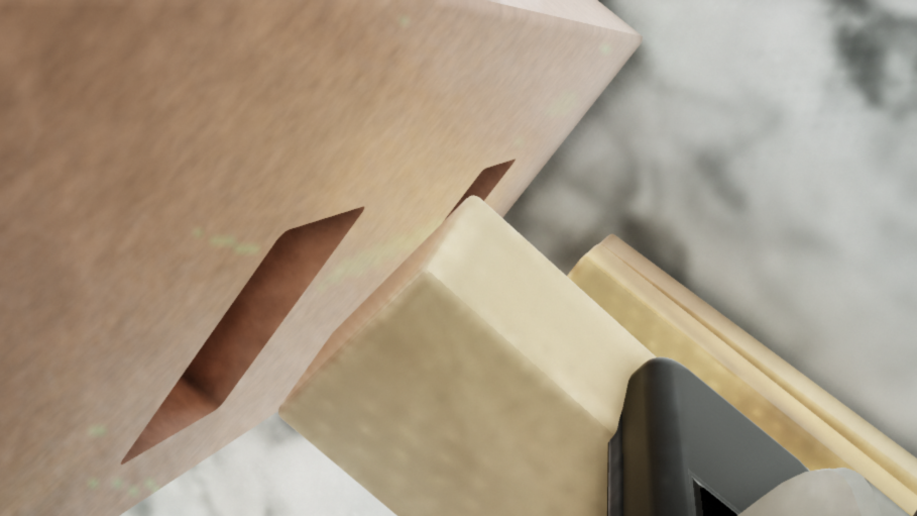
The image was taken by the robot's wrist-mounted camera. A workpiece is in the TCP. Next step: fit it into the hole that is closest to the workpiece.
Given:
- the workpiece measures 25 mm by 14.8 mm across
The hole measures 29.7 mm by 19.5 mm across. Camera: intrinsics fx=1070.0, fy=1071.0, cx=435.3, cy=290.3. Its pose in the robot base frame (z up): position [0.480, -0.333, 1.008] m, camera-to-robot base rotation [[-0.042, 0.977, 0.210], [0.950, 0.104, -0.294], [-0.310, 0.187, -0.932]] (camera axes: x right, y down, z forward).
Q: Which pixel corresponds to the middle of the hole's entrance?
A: (246, 331)

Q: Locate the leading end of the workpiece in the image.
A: (372, 303)

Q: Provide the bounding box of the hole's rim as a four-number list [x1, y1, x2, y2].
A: [116, 205, 367, 467]

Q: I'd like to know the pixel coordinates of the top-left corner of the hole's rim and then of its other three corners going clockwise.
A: (282, 231), (367, 205), (219, 407), (116, 467)

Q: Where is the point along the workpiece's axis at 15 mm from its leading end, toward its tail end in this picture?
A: (489, 405)

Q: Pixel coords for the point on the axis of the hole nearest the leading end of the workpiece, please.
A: (307, 386)

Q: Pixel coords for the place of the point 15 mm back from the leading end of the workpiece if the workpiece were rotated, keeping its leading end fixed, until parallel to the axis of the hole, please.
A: (492, 408)

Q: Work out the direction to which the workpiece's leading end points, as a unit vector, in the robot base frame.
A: [-0.64, -0.74, 0.23]

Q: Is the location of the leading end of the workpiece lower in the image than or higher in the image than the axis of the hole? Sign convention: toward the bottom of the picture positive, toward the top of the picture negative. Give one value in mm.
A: -10.0

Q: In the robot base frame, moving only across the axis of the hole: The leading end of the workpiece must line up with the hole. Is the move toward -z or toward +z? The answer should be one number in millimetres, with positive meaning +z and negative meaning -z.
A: 0.4

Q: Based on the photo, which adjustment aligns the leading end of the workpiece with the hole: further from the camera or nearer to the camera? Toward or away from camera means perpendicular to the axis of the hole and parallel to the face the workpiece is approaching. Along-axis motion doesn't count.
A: further

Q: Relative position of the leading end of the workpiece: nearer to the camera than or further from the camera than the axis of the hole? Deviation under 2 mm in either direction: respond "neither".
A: nearer

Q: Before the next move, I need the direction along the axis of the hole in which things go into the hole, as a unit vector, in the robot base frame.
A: [-0.58, -0.82, 0.00]

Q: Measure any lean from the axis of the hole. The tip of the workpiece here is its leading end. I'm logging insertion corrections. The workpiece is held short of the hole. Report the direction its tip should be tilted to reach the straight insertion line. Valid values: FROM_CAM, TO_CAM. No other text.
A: FROM_CAM

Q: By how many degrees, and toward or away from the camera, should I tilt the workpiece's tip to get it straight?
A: 14.2 degrees, away from the camera.

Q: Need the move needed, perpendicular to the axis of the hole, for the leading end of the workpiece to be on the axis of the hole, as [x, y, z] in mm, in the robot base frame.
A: [8.9, -6.3, 0.4]

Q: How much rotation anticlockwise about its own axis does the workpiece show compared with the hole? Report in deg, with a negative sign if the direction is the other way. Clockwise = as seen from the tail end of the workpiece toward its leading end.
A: 15.5
